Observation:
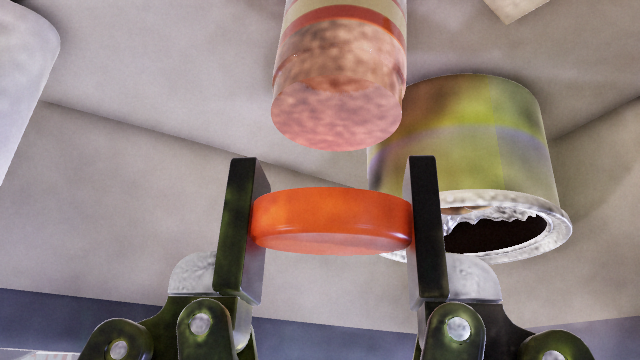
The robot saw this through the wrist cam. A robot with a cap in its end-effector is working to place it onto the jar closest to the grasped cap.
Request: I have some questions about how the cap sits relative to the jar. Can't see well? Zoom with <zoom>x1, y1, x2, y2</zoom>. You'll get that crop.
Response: <zoom>180, 10, 480, 310</zoom>
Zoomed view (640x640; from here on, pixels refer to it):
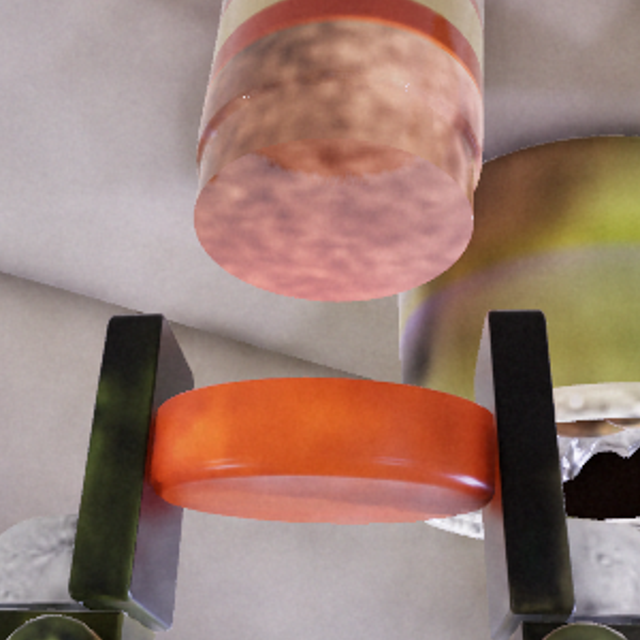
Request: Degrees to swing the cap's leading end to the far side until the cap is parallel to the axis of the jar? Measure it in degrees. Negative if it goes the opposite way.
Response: 9
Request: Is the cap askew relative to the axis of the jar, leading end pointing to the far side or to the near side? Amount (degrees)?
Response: 9 deg to the near side
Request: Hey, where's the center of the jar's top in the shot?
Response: [331, 231]
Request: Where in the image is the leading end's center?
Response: [325, 422]
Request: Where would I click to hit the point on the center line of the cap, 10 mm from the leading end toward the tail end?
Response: [323, 500]
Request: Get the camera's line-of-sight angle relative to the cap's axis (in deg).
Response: 77
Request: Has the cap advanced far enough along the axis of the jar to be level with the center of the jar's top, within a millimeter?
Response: No
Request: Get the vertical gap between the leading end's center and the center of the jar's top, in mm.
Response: 29
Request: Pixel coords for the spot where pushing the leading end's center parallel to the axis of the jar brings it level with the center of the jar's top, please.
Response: [333, 232]
